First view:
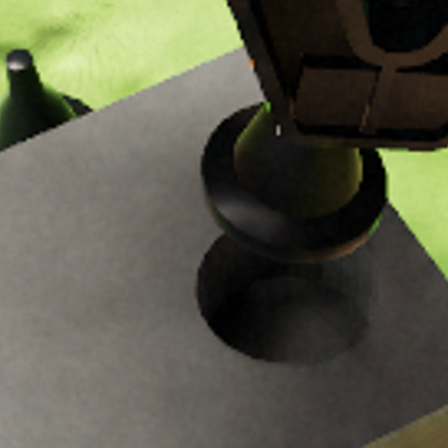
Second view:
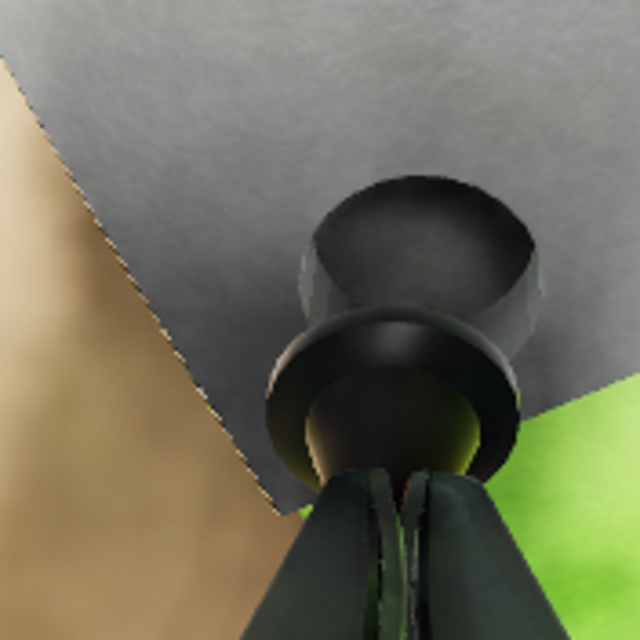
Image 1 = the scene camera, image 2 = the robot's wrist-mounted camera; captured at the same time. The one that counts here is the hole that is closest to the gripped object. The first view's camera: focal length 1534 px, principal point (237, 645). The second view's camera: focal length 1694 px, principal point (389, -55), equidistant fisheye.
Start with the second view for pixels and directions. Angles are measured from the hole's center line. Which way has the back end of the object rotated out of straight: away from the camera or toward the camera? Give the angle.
Away from the camera, 9°

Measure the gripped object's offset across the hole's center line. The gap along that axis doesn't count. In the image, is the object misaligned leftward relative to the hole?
Yes

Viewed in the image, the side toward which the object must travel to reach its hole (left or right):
Right
